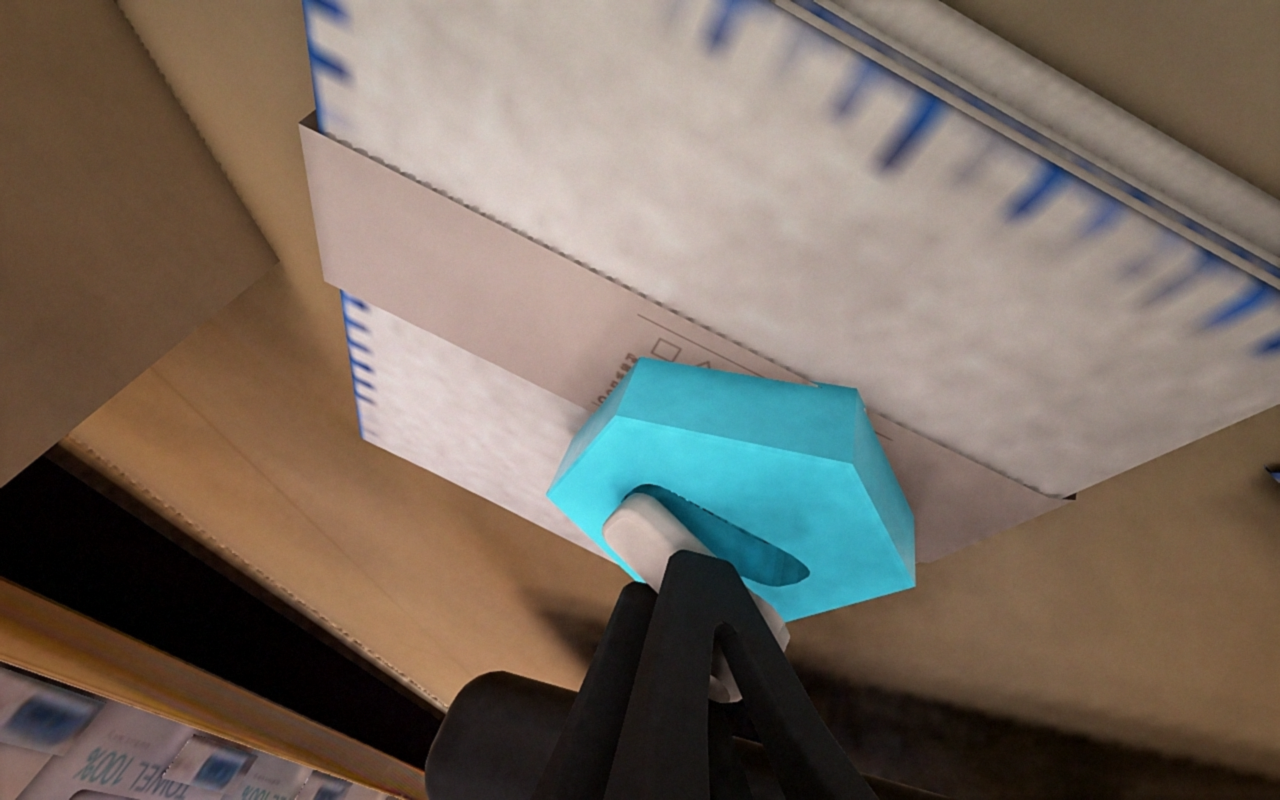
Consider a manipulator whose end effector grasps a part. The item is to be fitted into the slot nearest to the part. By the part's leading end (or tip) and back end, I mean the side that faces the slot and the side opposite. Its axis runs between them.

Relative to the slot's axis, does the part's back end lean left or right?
Left
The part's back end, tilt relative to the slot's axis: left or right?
Left
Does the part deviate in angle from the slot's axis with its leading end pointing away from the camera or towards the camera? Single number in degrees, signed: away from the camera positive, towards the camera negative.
11
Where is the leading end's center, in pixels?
[702, 569]
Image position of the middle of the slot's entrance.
[715, 539]
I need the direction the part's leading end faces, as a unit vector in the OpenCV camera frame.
[0.53, -0.50, 0.68]
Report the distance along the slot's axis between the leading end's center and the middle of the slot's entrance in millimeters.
8.6 mm
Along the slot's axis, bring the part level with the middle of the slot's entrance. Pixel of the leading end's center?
[710, 535]
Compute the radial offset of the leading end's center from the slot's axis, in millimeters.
1.7 mm
